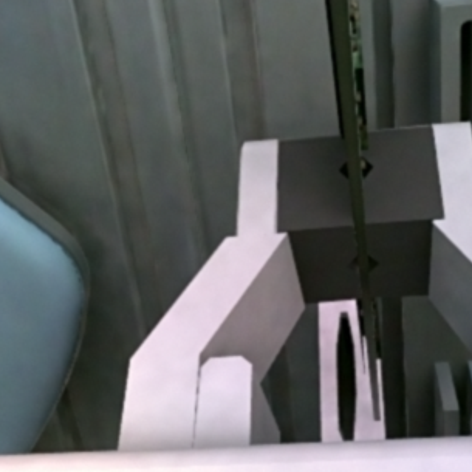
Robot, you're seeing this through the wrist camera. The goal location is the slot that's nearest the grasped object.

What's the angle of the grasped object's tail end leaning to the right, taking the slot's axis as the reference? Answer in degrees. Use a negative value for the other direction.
-0.6
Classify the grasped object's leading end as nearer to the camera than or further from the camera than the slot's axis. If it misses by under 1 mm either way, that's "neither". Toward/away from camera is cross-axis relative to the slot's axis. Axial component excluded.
neither
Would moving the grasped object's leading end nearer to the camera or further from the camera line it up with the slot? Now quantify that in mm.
0 mm
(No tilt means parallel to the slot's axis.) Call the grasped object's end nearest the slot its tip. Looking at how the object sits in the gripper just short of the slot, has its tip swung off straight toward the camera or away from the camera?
Its tip has swung 1.6° away from the camera.
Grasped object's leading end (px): (373, 354)
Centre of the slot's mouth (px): (346, 375)
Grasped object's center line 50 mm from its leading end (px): (363, 234)
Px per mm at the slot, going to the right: 4.2
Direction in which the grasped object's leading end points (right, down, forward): [0.14, 0.47, 0.87]
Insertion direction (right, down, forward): [0.13, 0.49, 0.86]
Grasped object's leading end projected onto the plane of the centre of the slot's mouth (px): (374, 374)
